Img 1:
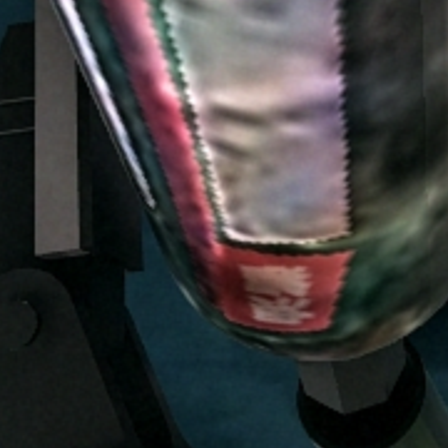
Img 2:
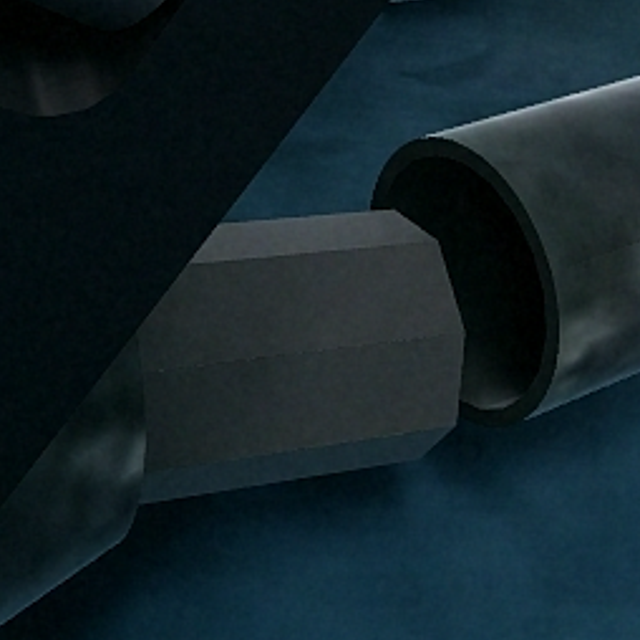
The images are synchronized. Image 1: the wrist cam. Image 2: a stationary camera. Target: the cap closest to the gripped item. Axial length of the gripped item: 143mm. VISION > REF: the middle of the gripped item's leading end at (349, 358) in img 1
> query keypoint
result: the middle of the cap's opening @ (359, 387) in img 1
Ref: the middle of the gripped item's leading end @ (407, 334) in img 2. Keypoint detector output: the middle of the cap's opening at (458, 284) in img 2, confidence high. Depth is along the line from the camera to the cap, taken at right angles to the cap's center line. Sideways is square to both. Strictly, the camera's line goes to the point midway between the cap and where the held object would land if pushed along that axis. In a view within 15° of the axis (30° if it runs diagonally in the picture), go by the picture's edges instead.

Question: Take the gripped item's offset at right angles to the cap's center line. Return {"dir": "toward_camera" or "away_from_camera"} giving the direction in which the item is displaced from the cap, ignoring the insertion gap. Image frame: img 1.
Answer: {"dir": "away_from_camera"}
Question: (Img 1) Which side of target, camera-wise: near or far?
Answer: Far.
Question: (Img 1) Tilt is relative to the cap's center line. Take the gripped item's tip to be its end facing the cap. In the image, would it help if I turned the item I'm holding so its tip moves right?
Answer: Yes
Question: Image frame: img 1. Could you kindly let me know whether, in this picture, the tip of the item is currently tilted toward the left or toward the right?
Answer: The tip is tilted toward the left.
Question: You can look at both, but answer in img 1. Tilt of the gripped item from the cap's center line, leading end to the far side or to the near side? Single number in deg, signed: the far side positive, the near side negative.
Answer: 9.3
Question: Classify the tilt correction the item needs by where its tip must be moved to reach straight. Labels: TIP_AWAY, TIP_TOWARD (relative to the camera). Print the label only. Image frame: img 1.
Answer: TIP_TOWARD
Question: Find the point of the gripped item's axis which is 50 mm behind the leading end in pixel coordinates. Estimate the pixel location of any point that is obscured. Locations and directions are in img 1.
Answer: (323, 215)
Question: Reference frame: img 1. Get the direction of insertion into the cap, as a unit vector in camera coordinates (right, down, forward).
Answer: [0.34, 0.71, 0.61]
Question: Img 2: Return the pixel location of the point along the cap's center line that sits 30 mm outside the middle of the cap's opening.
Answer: (171, 384)
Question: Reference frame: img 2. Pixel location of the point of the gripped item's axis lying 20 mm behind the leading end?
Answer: (195, 360)
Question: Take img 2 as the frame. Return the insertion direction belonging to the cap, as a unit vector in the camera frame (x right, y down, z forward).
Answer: [0.75, -0.25, 0.61]
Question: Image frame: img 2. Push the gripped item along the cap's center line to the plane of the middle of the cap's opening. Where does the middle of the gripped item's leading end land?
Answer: (455, 316)
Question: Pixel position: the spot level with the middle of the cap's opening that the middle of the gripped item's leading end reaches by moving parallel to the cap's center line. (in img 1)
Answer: (357, 371)
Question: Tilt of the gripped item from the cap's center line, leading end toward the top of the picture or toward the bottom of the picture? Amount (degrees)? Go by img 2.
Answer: Down, 11.5 degrees
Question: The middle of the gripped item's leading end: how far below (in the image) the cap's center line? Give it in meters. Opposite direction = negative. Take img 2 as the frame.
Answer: 0.0027
